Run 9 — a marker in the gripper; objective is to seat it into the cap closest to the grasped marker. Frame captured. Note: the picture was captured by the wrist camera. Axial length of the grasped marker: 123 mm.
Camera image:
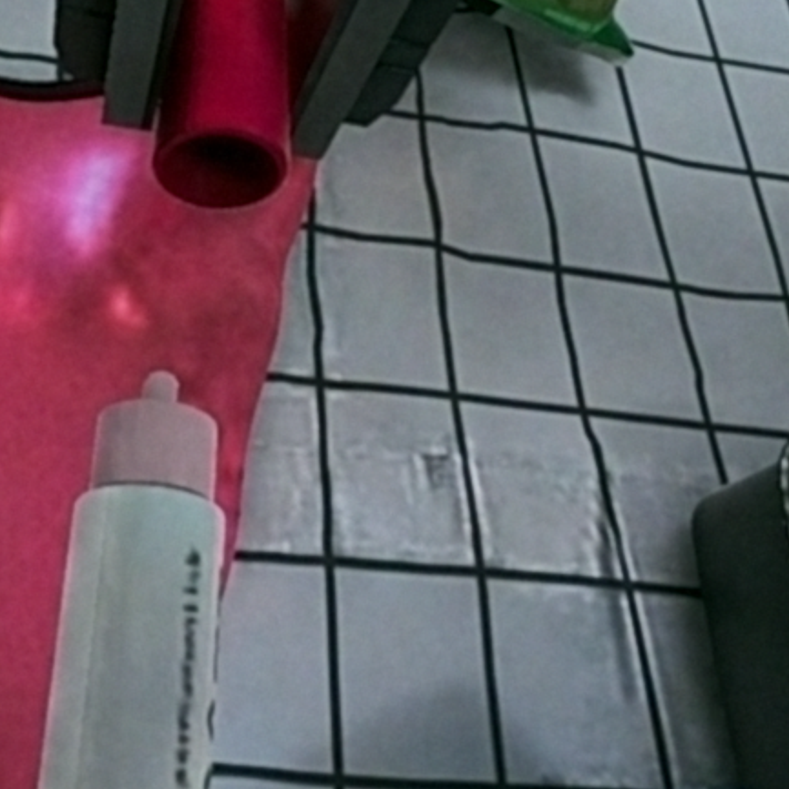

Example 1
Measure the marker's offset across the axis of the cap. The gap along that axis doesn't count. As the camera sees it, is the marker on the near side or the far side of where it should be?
the far side
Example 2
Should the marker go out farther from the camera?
No
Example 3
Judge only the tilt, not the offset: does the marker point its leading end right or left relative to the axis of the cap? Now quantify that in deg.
0°
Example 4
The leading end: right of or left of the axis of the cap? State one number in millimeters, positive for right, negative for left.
-4.9
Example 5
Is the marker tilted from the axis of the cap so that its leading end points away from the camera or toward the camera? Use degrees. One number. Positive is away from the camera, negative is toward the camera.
1
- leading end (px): (162, 372)
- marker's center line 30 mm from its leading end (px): (136, 660)
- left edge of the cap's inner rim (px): (161, 169)
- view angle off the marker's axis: 64°
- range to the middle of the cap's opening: 11.1 cm
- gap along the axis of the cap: 25.7 mm
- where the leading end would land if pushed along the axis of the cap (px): (177, 180)
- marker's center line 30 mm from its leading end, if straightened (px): (138, 661)
